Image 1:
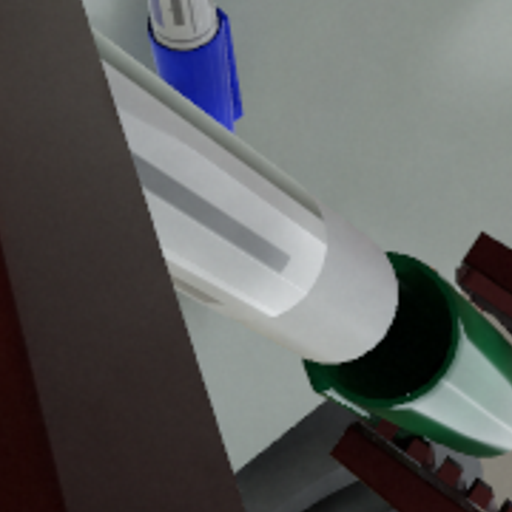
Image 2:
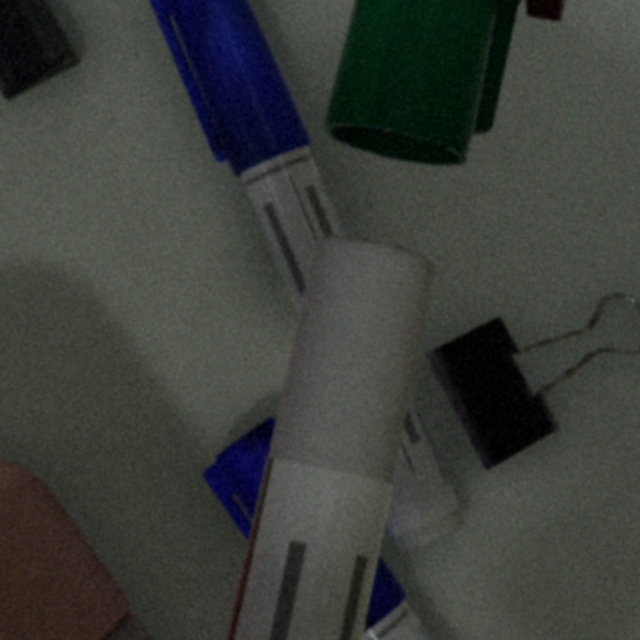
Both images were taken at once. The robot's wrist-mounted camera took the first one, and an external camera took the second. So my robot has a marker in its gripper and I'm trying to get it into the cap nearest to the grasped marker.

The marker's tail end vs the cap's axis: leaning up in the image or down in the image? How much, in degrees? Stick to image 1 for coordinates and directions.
Down, 1 degree

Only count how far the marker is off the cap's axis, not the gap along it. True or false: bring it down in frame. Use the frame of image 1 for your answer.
True

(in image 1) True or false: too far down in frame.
False

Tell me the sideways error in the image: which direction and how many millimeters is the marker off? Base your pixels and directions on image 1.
Left, 2 mm

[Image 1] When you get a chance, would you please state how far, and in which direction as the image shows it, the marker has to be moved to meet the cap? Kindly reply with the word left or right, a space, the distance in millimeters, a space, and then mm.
right 2 mm

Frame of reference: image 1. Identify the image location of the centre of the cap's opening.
(382, 328)

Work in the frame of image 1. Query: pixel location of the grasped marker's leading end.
(333, 296)

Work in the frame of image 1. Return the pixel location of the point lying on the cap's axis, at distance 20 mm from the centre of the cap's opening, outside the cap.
(323, 287)

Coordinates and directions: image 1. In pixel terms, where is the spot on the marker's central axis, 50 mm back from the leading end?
(143, 173)

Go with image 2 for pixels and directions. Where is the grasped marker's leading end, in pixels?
(377, 249)

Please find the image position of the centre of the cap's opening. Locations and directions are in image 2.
(394, 145)

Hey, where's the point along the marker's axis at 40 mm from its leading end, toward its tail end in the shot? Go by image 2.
(296, 627)

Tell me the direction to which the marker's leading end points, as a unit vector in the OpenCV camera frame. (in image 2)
[0.21, -0.95, 0.24]

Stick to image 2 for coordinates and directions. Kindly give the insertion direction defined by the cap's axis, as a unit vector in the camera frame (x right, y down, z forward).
[0.22, -0.95, 0.23]

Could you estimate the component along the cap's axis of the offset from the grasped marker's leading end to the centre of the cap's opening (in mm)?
11 mm

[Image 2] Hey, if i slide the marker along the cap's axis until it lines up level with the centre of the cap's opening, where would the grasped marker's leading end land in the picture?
(399, 149)

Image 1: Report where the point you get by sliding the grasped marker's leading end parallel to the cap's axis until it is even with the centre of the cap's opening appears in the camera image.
(365, 318)
